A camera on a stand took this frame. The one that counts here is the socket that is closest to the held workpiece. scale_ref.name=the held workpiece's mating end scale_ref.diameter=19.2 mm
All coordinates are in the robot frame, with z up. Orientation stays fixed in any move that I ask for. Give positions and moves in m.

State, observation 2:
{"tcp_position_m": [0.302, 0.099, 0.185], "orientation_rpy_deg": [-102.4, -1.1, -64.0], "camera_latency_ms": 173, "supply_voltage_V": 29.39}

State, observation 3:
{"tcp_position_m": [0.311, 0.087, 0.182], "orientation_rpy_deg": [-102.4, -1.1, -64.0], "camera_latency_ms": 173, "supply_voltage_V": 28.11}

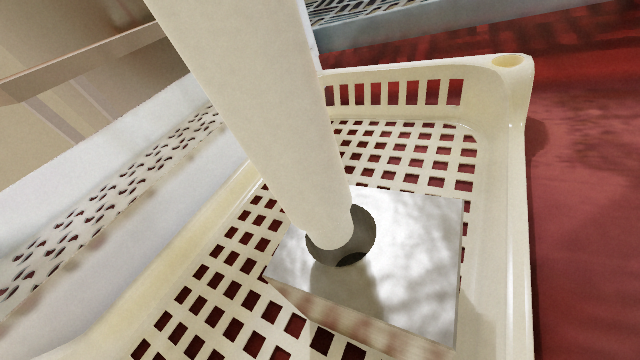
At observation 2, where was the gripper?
[0.302, 0.099, 0.185]
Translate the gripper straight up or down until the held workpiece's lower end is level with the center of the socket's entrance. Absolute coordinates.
[0.311, 0.087, 0.177]
